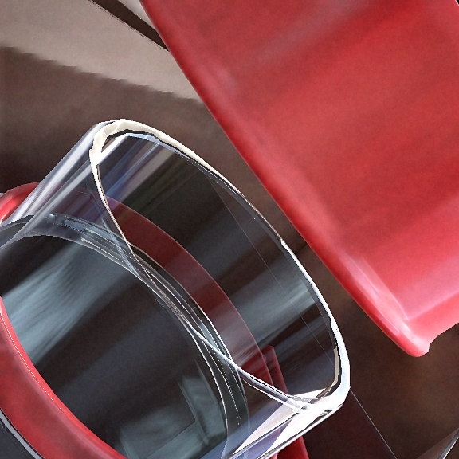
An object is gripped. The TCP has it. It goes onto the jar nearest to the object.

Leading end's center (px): [284, 162]
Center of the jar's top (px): [235, 252]
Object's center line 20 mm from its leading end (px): [352, 110]
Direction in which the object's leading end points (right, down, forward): [-0.79, 0.57, 0.22]
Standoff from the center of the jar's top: 28.2 mm
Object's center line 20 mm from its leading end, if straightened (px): [348, 104]
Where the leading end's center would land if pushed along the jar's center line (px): [203, 235]
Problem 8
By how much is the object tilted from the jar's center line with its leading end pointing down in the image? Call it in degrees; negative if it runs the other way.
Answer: -5
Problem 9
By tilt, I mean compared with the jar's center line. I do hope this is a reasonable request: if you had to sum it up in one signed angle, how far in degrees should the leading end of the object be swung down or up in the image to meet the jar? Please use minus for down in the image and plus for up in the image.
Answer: -5°
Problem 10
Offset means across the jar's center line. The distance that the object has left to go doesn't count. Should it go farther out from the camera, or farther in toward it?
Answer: Farther out from the camera, 9.7 mm.
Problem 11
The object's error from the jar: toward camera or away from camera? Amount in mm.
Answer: Toward camera, 9.7 mm.
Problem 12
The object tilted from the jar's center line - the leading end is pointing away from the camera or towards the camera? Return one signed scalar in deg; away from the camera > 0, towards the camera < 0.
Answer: -5
